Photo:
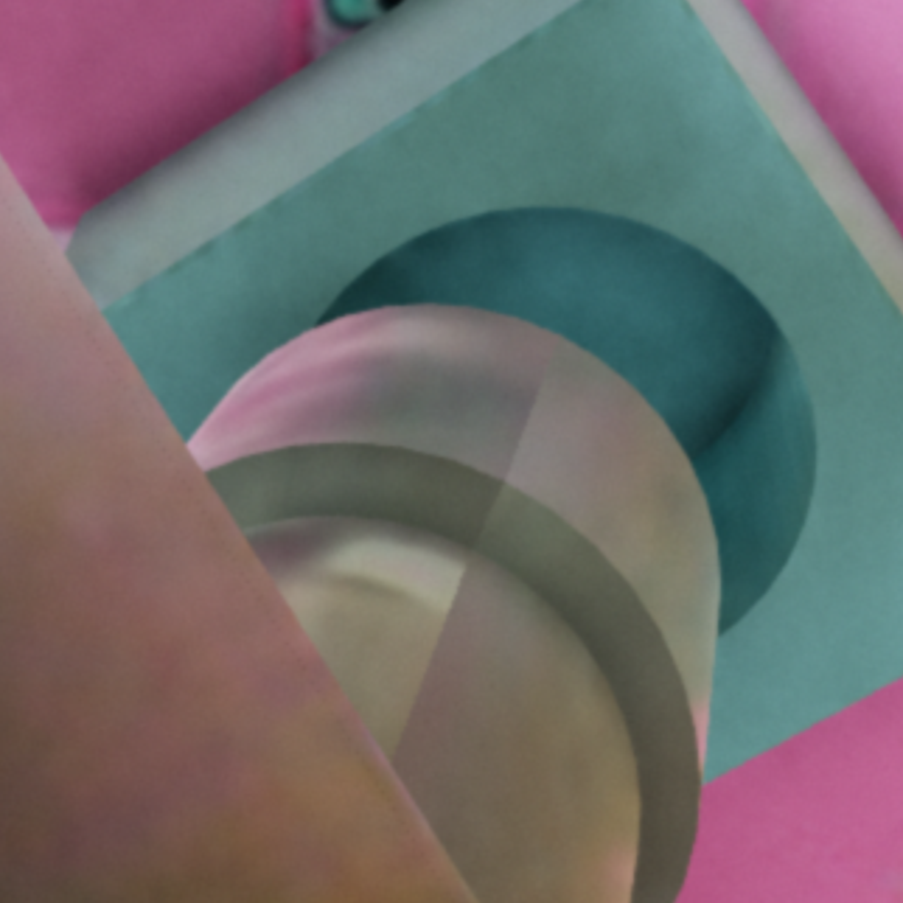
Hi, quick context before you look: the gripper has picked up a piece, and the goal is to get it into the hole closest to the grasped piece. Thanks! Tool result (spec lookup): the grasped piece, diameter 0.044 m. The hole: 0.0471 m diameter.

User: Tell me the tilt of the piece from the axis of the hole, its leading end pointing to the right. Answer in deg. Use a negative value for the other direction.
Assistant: 6
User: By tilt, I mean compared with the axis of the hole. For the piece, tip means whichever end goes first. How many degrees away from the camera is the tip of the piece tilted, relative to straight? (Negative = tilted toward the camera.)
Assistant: 8°
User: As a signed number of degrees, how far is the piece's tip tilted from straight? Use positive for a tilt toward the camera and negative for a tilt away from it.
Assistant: -8°
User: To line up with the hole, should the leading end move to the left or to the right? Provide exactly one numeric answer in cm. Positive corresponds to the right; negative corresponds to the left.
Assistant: 0.9
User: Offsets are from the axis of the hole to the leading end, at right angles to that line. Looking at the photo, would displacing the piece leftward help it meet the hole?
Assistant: No
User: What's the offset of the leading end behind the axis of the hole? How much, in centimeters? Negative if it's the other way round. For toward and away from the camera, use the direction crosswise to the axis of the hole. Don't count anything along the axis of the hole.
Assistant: -0.1
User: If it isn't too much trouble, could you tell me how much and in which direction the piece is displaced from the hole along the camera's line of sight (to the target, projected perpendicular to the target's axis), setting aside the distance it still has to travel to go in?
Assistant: 1 mm toward the camera
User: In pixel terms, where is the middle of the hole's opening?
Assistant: (545, 457)
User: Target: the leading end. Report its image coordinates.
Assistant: (438, 574)
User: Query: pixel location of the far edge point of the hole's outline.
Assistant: (536, 690)
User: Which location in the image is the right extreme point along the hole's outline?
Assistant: (816, 468)
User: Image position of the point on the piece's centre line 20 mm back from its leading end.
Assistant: (399, 670)
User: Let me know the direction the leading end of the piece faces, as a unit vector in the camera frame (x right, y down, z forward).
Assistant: [0.19, -0.19, 0.96]
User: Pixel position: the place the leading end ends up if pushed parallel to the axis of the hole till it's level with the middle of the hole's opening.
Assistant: (448, 438)
